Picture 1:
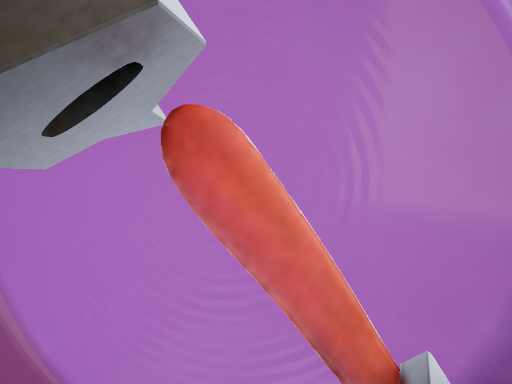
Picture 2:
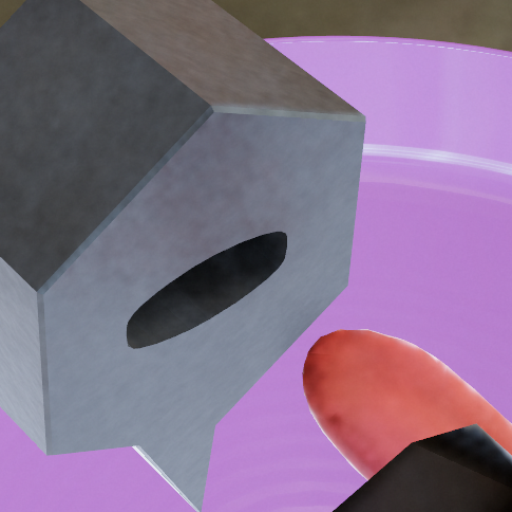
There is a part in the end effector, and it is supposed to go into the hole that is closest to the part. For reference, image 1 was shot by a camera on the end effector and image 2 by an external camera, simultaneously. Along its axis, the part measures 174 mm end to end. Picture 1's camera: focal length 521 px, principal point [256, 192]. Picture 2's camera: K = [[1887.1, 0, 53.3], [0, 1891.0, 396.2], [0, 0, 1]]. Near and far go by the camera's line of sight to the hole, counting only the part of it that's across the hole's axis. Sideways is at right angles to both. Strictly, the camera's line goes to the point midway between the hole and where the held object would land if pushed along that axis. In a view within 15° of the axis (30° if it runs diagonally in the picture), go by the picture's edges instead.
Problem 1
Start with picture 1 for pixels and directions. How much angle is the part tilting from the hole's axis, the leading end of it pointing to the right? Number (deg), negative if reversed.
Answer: -2
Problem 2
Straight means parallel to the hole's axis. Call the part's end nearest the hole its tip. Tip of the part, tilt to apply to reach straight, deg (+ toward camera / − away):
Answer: -5°
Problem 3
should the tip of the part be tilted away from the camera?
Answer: yes
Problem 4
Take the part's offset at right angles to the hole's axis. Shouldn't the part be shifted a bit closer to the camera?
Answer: Yes
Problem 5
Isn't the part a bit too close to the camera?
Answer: No
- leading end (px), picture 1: [173, 108]
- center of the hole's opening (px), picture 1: [92, 100]
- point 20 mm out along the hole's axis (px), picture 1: [145, 183]
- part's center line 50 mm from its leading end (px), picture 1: [308, 303]
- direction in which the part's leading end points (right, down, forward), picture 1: [-0.57, -0.82, -0.01]
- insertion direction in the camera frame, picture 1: [-0.55, -0.83, 0.09]
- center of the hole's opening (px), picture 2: [208, 289]
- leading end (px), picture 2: [321, 338]
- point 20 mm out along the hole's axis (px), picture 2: [317, 387]
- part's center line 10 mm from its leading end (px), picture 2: [375, 391]
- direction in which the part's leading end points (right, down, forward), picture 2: [-0.58, -0.65, 0.48]
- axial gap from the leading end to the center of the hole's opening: 8.7 mm
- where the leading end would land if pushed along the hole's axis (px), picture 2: [275, 298]
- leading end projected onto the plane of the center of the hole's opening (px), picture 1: [151, 75]
